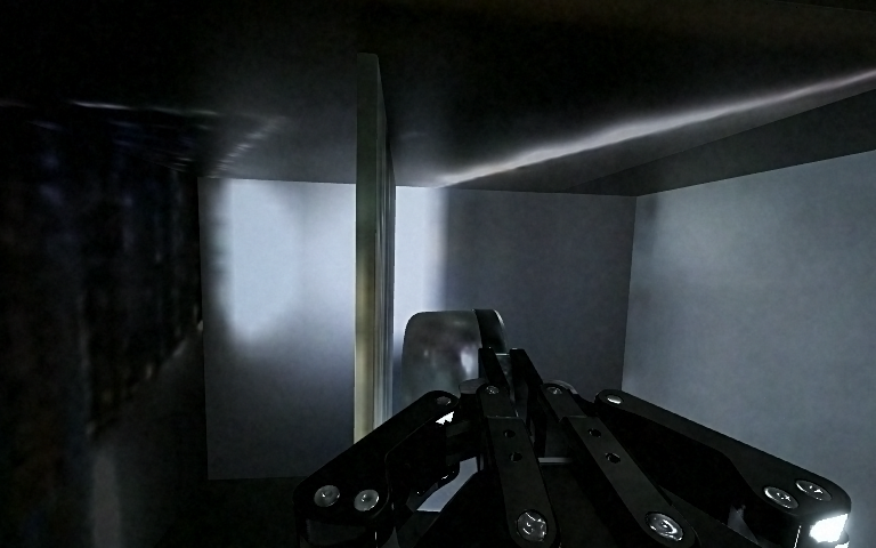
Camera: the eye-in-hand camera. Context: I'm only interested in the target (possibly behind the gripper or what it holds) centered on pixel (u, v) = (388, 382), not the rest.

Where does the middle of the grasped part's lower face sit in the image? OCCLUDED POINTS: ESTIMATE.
(405, 401)
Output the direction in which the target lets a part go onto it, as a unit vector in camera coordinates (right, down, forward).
[-0.99, -0.02, -0.10]
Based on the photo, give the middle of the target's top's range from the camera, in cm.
24.2 cm
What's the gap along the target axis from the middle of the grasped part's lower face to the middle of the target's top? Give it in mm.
11.7 mm
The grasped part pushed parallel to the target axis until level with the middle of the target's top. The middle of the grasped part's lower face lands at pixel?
(387, 402)
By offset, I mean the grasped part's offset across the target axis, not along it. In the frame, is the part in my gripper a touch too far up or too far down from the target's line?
down
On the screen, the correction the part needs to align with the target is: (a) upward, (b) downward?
(a) upward
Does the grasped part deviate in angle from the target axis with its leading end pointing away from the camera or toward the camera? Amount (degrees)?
Away, 5°
